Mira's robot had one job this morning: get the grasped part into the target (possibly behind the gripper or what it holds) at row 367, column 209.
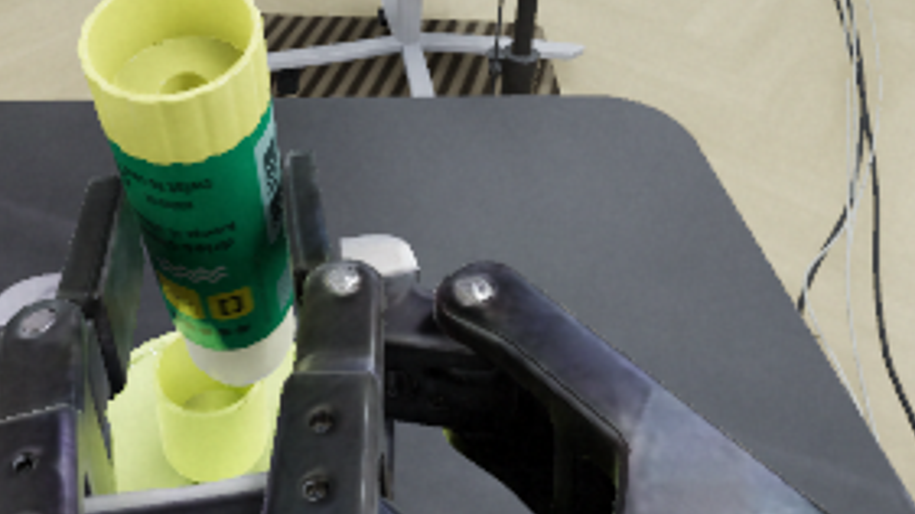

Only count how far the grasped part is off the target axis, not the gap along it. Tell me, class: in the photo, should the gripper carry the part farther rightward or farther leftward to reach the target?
It should carry it farther leftward.
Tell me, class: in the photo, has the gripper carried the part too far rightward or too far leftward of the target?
It has carried it too far rightward.
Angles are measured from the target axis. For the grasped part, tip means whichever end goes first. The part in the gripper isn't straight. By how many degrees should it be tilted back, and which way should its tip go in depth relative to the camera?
14°, tip toward the camera
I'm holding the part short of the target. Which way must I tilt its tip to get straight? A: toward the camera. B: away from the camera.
A
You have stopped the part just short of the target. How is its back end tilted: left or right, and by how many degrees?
Left, 5°
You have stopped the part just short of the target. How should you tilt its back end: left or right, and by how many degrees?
Right, 5°
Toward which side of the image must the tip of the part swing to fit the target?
Left
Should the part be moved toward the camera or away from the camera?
away from the camera
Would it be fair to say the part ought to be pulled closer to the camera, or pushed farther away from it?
pushed
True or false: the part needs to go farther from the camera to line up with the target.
True
